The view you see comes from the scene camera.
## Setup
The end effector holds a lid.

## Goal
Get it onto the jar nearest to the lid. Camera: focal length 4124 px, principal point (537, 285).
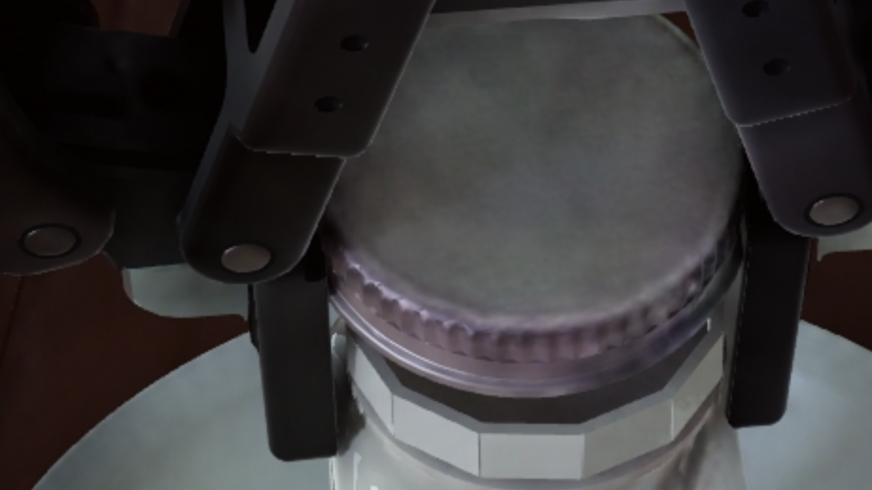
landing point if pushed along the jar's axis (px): (526, 277)

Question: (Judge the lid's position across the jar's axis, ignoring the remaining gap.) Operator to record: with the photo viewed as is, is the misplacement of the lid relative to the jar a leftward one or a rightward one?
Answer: Leftward

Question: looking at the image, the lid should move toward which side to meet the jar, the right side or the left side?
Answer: the right side
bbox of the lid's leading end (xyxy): [299, 25, 750, 400]
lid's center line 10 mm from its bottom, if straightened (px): (524, 135)

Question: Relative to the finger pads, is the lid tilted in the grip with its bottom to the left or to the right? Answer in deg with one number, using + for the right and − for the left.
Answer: 1.3
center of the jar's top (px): (535, 292)

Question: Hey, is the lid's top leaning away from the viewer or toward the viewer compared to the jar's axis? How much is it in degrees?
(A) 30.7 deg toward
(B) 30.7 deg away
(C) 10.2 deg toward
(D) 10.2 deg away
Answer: C

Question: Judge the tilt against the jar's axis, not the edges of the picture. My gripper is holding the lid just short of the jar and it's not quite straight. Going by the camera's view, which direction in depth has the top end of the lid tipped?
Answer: Toward the camera

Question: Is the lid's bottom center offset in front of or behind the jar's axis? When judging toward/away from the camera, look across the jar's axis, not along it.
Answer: behind

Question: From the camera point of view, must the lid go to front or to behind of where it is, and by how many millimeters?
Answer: To front, 2 mm
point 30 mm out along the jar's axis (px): (533, 75)
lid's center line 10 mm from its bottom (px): (525, 149)
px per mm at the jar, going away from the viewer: 7.3
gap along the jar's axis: 10 mm
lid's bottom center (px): (525, 207)
